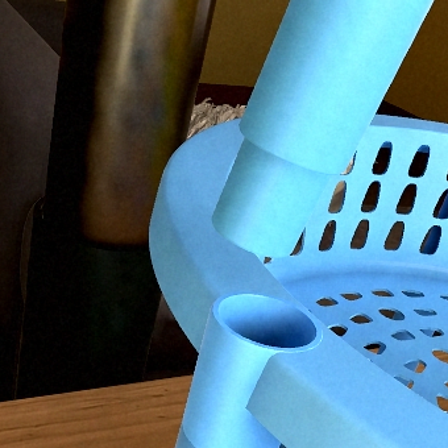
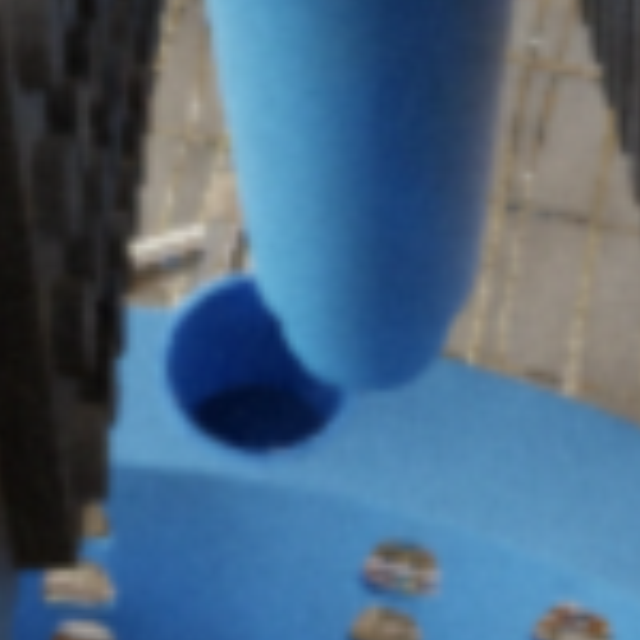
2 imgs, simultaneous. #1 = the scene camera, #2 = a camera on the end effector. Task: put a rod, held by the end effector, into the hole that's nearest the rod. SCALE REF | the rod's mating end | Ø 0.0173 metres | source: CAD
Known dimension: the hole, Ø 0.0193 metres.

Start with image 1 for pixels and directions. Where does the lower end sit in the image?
x=250, y=236
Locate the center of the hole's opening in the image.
x=267, y=319
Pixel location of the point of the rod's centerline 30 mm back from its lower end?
x=321, y=84
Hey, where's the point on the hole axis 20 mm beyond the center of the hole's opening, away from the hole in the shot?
x=297, y=226
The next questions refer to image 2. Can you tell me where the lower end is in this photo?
x=366, y=311
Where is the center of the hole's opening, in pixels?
x=260, y=364
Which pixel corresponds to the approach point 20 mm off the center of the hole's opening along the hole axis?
x=265, y=278
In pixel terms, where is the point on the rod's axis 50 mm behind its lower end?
x=362, y=109
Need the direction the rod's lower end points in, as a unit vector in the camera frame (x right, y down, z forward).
[0.06, 0.43, 0.90]
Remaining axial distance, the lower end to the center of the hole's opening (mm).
13 mm
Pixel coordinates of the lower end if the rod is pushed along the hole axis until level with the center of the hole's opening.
x=358, y=365
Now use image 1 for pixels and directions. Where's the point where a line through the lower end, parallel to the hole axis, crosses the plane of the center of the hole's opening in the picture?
x=234, y=294
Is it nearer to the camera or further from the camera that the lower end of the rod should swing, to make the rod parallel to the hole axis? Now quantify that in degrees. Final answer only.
further, 3 degrees
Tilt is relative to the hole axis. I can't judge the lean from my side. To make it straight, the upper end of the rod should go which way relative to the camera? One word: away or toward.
toward
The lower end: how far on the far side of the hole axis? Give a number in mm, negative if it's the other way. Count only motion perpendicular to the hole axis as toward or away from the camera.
7
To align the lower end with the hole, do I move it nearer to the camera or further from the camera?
nearer
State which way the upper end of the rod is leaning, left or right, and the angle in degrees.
Right, 8 degrees
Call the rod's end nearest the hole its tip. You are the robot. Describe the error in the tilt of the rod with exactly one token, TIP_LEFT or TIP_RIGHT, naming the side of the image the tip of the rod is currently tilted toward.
TIP_LEFT
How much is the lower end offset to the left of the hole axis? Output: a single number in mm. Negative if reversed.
8
